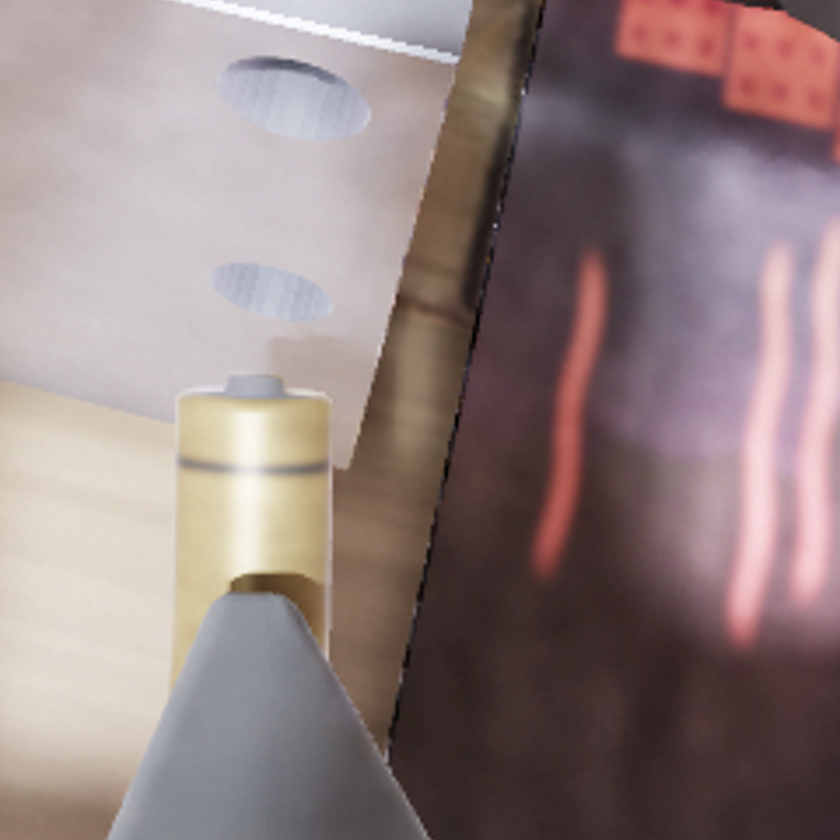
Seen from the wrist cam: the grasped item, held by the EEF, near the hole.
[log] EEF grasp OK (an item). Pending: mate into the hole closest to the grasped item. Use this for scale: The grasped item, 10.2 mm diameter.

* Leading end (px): (255, 375)
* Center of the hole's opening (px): (293, 100)
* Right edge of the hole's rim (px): (369, 120)
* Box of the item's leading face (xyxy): [178, 369, 331, 382]
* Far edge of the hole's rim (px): (284, 135)
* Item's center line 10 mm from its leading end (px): (251, 530)
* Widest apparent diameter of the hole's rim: 157 px
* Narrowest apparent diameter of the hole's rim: 76 px
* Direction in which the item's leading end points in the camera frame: [0.03, -1.00, 0.07]
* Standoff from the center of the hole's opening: 20.0 mm
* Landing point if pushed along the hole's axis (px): (323, 115)
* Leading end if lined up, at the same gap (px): (221, 360)

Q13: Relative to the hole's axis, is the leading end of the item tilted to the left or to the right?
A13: Left

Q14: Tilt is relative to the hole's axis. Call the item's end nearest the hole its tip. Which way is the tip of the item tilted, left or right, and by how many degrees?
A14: Left, 13.8 degrees

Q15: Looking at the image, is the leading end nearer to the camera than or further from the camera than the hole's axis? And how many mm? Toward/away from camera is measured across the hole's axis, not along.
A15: 1.0 mm further

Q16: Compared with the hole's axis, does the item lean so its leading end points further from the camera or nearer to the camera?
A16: Nearer
